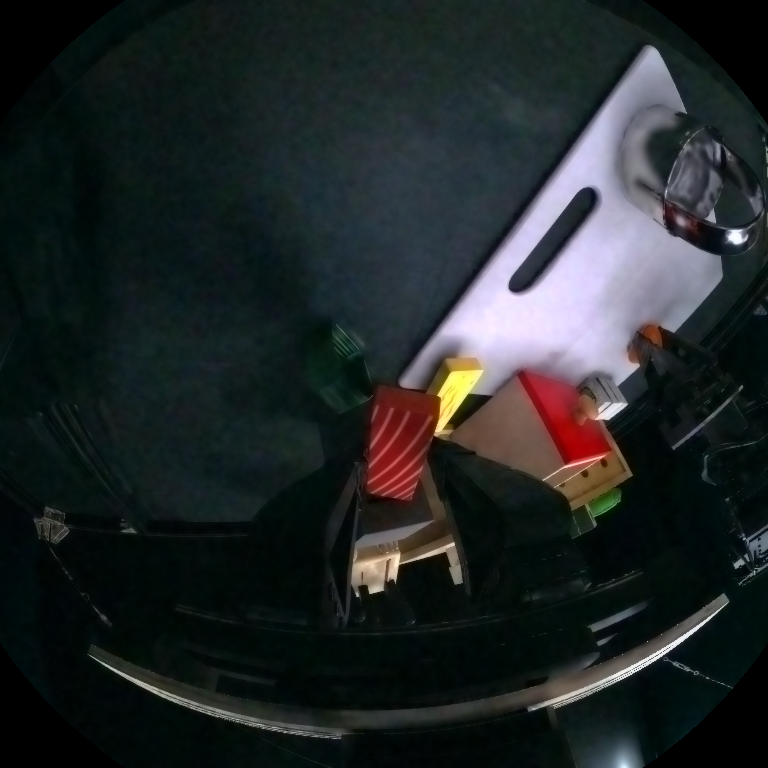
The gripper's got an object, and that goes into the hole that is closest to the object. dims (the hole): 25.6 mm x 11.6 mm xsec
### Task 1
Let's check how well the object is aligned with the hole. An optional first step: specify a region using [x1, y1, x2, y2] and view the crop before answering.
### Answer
[310, 350, 530, 570]
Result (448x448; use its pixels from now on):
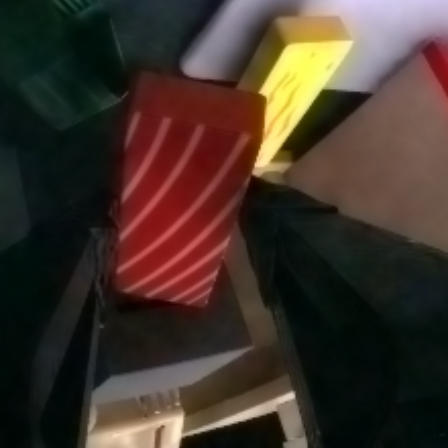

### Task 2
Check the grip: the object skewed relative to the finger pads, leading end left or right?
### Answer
left

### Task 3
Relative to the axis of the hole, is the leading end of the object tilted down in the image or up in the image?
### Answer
down

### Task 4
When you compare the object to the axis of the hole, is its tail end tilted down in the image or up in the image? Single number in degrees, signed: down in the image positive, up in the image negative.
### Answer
-3

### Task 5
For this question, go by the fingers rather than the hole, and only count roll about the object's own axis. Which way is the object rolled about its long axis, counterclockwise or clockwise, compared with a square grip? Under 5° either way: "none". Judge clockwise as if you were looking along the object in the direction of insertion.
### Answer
clockwise

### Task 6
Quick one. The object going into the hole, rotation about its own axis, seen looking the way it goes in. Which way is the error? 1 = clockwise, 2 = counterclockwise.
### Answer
1

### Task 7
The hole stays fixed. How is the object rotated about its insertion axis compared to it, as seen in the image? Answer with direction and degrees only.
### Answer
clockwise 27 degrees

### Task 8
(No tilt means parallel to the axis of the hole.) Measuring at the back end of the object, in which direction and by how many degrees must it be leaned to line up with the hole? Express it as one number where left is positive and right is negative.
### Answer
-14°

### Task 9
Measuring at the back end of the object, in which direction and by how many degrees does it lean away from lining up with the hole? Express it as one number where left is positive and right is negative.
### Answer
+14°
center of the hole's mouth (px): (156, 287)
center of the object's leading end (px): (162, 282)
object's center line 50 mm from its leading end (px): (184, 181)
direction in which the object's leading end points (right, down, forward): [-0.07, 0.69, 0.72]
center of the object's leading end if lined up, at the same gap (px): (161, 282)
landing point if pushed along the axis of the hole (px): (158, 287)
